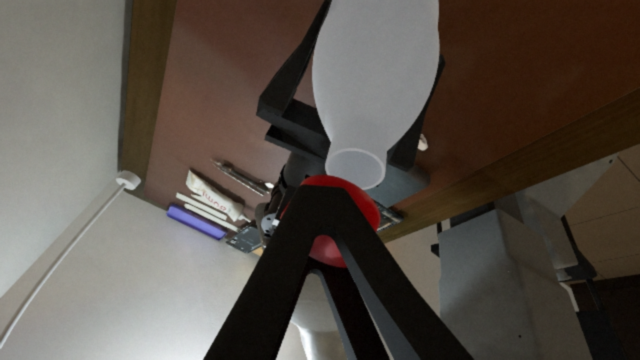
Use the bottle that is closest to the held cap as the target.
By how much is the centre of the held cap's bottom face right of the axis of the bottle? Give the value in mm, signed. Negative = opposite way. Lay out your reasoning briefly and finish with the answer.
Leading end at (338, 206), bottle at (354, 170)
Gap along the axis ≈ 20.3 mm
Pushed straight on, it lands at (346, 166)
Its miss has a component of 8.2 px left
Scale that way ≈ 2.47 px/mm
Offset = 8.2 / 2.47 = 3.3 mm
Answer: -3.3

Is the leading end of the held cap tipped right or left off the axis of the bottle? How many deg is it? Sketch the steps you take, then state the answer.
Leading end at (338, 206)
10 mm back along its center line: (326, 228)
If it were straight, that would be at (332, 230)
The difference has a component of 6.3 px left
At about 3.0 px/mm, that's 6.3 / 3.0 = 2.1 mm
Its rear end leans asin(2.1 / 10) = 12° that way, so its leading end points right
Answer: right, 12 deg

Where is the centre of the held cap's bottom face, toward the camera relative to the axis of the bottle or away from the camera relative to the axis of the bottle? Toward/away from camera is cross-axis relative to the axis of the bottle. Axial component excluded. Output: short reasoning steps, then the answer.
Leading end at (338, 206), bottle at (354, 170)
Gap along the axis ≈ 20.3 mm
Pushed straight on, it lands at (346, 166)
Its miss has a component of 3.3 px toward the camera
Scale that way ≈ 1.69 px/mm
Offset = 3.3 / 1.69 = 2.0 mm
Answer: toward

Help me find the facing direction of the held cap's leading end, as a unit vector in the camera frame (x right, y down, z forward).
[0.42, -0.67, 0.61]

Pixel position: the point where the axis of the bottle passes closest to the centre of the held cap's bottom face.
(346, 211)
